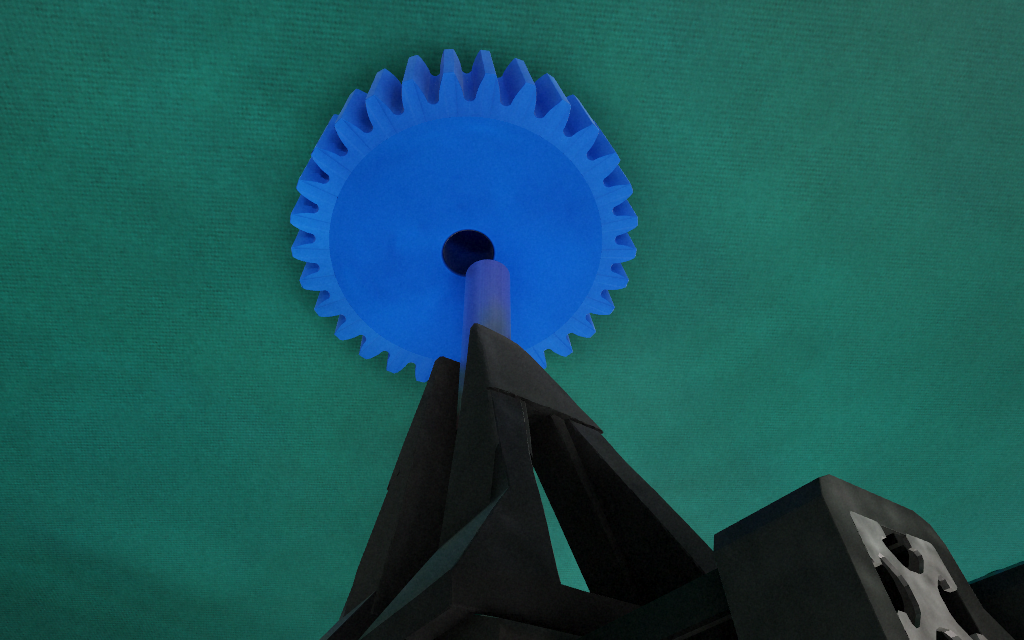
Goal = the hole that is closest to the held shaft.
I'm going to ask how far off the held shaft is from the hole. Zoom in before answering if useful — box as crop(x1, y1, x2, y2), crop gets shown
crop(420, 190, 570, 340)
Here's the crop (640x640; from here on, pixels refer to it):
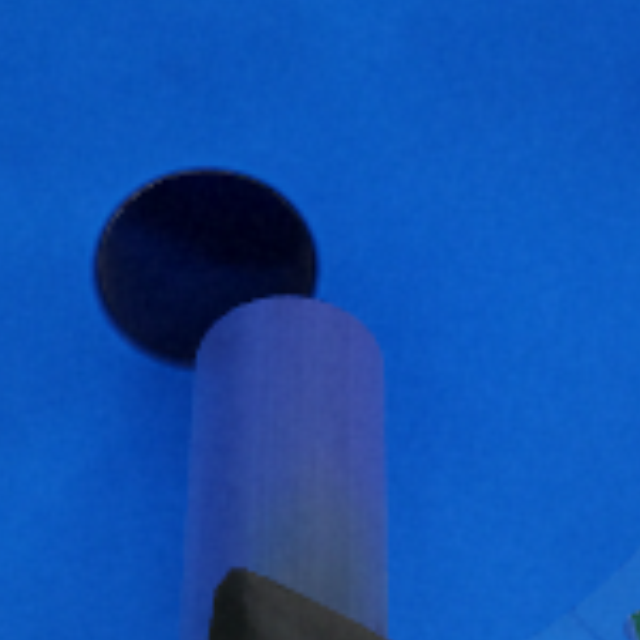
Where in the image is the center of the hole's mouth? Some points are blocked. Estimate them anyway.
(206, 271)
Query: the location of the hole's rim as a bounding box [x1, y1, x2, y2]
[100, 176, 310, 363]
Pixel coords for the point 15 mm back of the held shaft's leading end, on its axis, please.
(286, 526)
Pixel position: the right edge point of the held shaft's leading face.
(384, 364)
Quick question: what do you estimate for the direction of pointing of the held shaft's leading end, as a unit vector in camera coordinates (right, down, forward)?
[-0.01, -0.69, 0.72]
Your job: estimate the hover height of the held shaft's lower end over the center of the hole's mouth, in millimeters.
9 mm
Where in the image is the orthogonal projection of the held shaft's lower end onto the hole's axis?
(209, 338)
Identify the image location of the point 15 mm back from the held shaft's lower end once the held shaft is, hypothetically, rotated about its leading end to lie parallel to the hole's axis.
(302, 489)
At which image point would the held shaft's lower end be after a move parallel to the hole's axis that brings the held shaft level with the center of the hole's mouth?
(282, 299)
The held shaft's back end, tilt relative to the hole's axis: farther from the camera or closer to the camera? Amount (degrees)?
farther, 10°
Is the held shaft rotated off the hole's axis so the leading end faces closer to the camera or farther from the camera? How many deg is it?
closer, 10°
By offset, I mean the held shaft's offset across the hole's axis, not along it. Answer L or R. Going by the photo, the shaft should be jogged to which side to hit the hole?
L
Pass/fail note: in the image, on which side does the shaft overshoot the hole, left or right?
Right
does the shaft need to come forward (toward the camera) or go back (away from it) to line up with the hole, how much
forward, 2 mm
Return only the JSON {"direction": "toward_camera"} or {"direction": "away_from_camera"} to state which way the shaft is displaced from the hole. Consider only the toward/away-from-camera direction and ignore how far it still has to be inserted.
{"direction": "away_from_camera"}
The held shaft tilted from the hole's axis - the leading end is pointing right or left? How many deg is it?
right, 4°
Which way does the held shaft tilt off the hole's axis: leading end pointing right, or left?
right
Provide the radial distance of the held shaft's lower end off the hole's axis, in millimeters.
6 mm
